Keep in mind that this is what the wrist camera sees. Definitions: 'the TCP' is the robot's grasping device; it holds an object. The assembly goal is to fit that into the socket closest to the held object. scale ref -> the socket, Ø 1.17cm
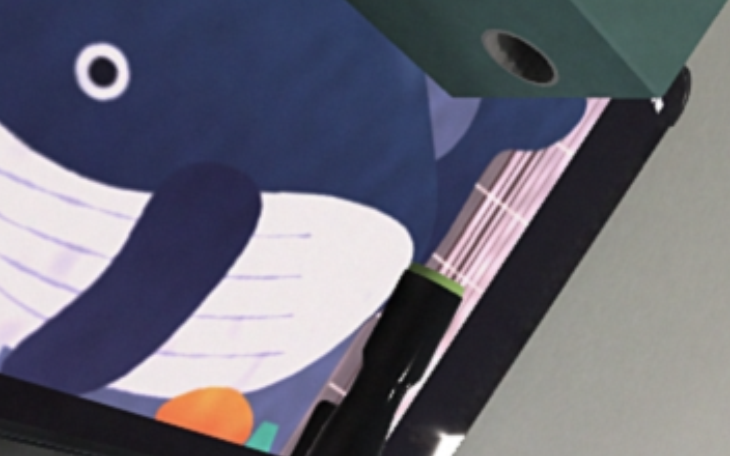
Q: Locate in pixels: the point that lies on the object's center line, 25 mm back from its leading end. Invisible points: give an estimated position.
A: (357, 430)
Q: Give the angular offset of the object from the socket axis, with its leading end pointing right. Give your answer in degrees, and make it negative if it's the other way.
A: -6
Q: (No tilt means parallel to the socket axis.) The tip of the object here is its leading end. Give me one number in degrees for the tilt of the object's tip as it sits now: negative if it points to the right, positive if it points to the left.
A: +6°
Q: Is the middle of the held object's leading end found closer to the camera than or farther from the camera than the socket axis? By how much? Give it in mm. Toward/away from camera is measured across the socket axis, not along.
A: Closer, 7 mm
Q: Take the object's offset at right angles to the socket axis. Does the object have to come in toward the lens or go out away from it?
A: out
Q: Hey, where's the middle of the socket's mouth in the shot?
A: (519, 58)
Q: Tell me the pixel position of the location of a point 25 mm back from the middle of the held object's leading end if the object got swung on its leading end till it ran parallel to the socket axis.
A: (340, 421)
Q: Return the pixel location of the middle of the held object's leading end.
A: (438, 275)
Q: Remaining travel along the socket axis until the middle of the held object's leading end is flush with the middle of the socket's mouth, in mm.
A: 35 mm
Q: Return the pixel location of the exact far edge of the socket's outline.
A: (512, 72)
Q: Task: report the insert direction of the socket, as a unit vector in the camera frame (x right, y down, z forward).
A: [0.55, -0.83, -0.03]
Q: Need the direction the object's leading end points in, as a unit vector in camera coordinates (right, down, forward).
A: [0.46, -0.89, -0.03]
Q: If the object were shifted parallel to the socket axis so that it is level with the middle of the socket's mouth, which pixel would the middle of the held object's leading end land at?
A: (576, 69)
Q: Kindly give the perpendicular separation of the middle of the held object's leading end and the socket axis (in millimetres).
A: 11 mm
